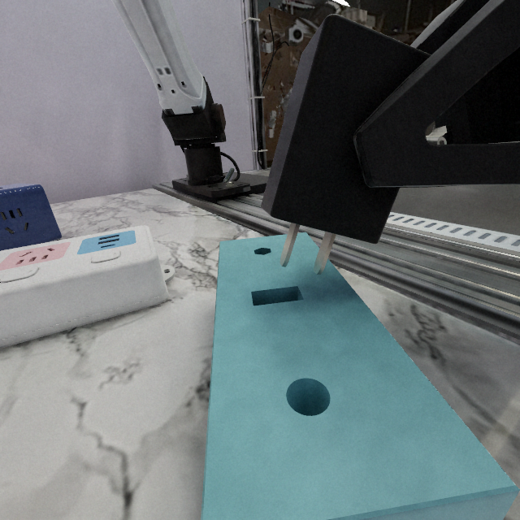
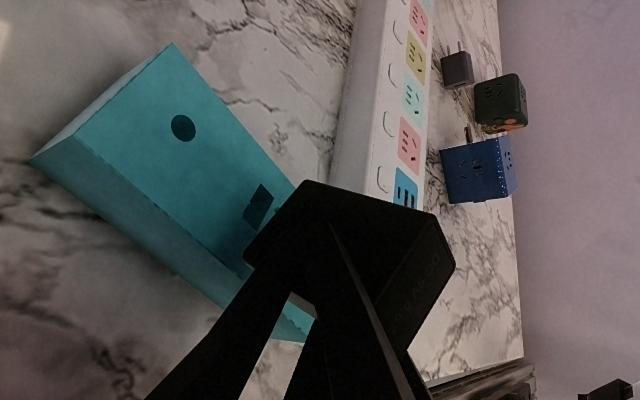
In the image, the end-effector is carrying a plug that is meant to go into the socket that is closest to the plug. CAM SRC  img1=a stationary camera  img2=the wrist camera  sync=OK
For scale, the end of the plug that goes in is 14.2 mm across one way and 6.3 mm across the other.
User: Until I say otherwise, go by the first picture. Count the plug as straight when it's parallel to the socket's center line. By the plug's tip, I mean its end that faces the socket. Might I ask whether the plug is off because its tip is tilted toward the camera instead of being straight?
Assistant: Yes
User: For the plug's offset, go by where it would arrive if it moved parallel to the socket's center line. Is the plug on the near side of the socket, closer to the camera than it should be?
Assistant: No
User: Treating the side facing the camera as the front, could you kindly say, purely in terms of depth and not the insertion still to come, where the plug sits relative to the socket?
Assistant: Behind it
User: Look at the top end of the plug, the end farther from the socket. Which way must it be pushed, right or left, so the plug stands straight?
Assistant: Left
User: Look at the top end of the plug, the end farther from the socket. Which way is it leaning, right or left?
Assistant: Right
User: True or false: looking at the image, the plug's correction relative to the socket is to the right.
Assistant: False
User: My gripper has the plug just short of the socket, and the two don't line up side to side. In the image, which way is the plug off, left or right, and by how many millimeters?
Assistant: Right, 8.4 mm
